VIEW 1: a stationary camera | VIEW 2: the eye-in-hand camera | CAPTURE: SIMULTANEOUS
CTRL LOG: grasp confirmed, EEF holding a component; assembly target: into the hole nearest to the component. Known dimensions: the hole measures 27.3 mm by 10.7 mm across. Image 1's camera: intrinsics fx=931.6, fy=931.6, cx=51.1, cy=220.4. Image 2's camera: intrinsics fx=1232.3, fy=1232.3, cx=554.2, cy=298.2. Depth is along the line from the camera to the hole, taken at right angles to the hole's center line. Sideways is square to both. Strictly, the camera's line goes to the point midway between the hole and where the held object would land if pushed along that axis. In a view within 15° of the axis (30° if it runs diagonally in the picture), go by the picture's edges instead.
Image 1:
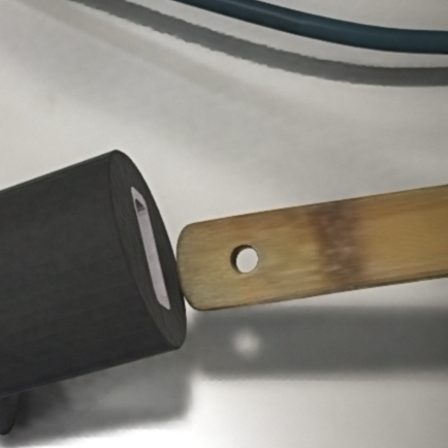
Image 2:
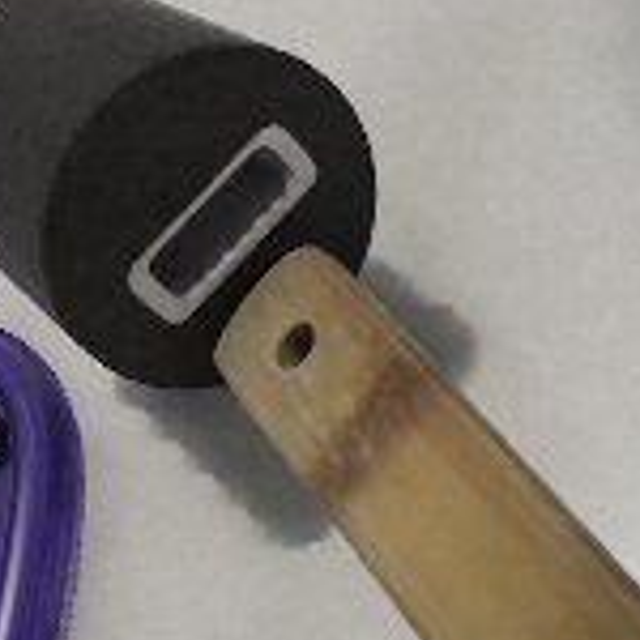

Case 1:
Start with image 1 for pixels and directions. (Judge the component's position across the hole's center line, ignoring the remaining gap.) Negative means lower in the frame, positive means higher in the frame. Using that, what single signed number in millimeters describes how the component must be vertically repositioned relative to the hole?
+8.4 mm
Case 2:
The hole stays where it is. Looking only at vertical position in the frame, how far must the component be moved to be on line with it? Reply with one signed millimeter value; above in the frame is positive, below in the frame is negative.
+8.4 mm
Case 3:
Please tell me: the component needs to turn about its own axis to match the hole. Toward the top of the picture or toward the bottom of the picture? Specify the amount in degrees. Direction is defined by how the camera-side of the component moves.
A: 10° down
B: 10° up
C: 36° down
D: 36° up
B
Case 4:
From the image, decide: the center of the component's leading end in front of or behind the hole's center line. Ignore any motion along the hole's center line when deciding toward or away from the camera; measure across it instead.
Behind
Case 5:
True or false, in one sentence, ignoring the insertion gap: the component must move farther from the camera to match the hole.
False, it must not move farther from the camera.
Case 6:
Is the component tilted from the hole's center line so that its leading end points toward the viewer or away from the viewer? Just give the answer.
Away
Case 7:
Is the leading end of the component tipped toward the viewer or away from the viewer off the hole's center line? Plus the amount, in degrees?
Away, 3°
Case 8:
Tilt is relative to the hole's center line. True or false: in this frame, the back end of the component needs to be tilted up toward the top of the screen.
True
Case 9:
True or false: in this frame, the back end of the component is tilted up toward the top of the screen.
False
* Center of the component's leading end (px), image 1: (178, 270)
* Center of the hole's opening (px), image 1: (150, 247)
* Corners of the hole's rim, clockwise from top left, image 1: (133, 196), (145, 208), (167, 298), (155, 290)
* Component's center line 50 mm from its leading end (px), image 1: (363, 243)
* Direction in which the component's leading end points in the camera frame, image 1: [-0.92, 0.16, 0.36]
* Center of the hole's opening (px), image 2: (225, 224)
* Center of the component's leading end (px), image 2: (265, 299)
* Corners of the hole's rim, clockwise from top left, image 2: (264, 138), (304, 183), (186, 309), (141, 268)
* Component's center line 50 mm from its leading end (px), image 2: (408, 469)
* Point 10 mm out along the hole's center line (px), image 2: (256, 243)
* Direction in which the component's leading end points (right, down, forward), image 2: [-0.55, -0.45, 0.71]
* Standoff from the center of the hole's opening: 3.3 mm
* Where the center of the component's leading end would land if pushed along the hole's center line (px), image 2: (255, 292)
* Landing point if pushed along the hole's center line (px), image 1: (167, 273)
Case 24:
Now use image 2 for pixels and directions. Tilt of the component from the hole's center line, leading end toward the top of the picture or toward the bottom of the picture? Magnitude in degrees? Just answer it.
Up, 9°
